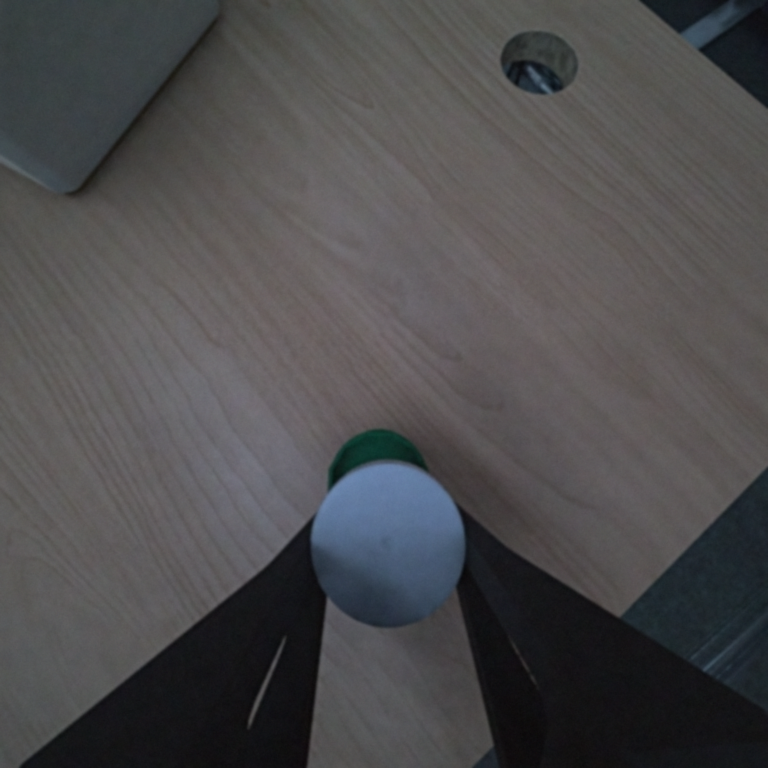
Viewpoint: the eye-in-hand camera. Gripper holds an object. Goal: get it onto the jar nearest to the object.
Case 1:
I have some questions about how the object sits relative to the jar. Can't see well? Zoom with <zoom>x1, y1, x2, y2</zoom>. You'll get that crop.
<zoom>210, 350, 510, 650</zoom>
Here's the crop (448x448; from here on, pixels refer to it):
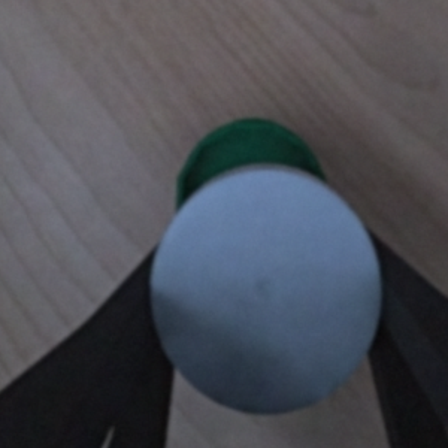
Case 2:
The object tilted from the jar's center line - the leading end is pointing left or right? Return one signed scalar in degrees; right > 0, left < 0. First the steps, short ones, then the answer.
Leading end at (265, 272)
10 mm back along its center line: (266, 289)
If it were straight, that would be at (266, 289)
The difference has a component of 0.4 px left
At about 5.8 px/mm, that's 0.4 / 5.8 = 0.1 mm
Its rear end leans asin(0.1 / 10) = 1° that way, so its leading end points right
Final answer: 1
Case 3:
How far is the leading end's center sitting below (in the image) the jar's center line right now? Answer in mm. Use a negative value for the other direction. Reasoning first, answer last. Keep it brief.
Leading end at (265, 272), jar at (251, 199)
Gap along the axis ≈ 14.6 mm
Pushed straight on, it lands at (264, 253)
Its miss has a component of 54.7 px down in the image
Scale that way ≈ 4.65 px/mm
Offset = 54.7 / 4.65 = 11.8 mm
Final answer: 11.8
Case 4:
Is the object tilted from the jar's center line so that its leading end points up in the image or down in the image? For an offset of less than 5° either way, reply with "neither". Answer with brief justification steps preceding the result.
Leading end at (265, 272)
10 mm back along its center line: (266, 289)
If it were straight, that would be at (266, 289)
The difference has a component of 0.1 px down in the image
At about 6.19 px/mm, that's 0.1 / 6.19 = 0.0 mm
Its rear end leans asin(0.0 / 10) = 0° that way
Final answer: neither
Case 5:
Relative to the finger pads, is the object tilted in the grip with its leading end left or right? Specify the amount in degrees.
0°
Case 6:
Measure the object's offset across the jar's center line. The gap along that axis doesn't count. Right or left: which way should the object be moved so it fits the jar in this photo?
left
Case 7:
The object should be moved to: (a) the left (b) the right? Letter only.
a
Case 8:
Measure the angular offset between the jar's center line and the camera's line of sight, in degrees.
8°
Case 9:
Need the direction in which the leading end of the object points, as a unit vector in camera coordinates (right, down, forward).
[0.00, 0.16, 0.99]
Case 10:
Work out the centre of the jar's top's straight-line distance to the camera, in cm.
11.4 cm
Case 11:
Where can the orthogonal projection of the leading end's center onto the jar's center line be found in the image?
(250, 209)
